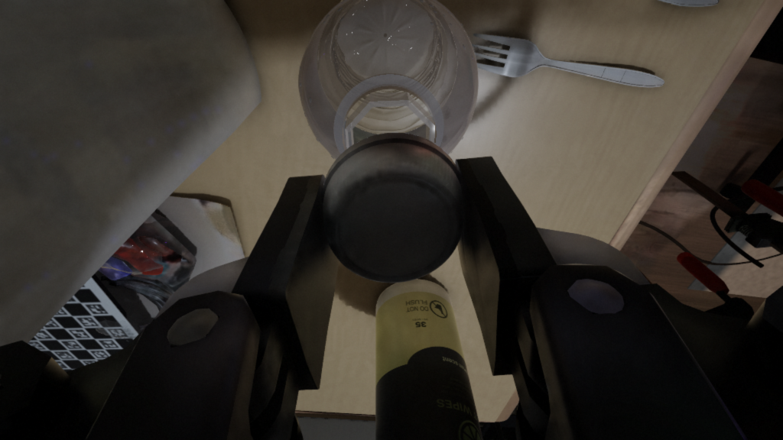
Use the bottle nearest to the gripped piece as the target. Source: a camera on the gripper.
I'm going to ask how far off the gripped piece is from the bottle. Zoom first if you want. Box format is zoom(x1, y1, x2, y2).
zoom(290, 60, 540, 310)
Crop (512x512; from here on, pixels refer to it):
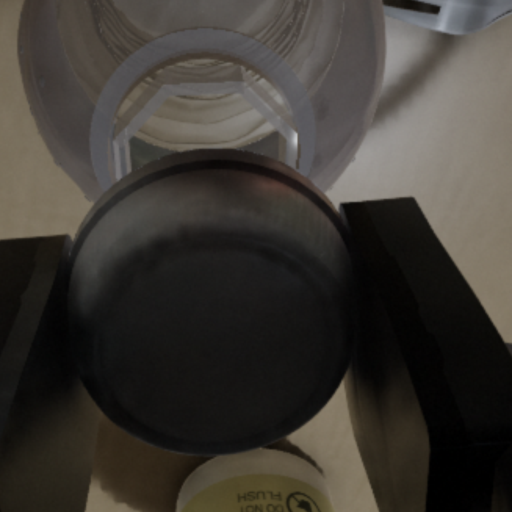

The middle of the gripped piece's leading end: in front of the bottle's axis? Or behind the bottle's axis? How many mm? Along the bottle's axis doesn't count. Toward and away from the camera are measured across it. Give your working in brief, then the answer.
Leading end at (210, 289), bottle at (206, 173)
Gap along the axis ≈ 24.4 mm
Pushed straight on, it lands at (204, 190)
Its miss has a component of 17.0 px away from the viewer
Scale that way ≈ 7.28 px/mm
Offset = 17.0 / 7.28 = 2.3 mm
Final answer: 2.3 mm behind

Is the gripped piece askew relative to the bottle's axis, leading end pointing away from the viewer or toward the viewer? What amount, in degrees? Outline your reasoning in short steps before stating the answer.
If it were straight, the gripped piece would be seen about 32° from end-on
It's seen about 30° from end-on
Its rear end leans 32 - 30 = 2° toward the viewer, so its leading end points away from the viewer
Final answer: 2 deg away

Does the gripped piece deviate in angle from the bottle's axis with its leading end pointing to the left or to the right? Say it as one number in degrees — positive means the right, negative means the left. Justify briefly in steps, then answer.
Leading end at (210, 289)
10 mm back along its center line: (214, 344)
If it were straight, that would be at (214, 347)
The difference has a component of 1.0 px to the right
At about 10.96 px/mm, that's 1.0 / 10.96 = 0.1 mm
Its rear end leans asin(0.1 / 10) = 1° that way, so its leading end points to the left
Final answer: -1

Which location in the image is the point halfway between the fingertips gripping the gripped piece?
(215, 293)

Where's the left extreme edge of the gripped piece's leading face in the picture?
(64, 299)

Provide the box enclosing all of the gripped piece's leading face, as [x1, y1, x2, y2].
[66, 147, 354, 405]

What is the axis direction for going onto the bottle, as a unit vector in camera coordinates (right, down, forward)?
[-0.03, -0.57, 0.82]

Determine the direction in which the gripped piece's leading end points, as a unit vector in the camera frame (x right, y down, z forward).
[-0.04, -0.54, 0.84]

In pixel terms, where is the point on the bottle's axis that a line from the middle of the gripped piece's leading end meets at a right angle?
(212, 270)
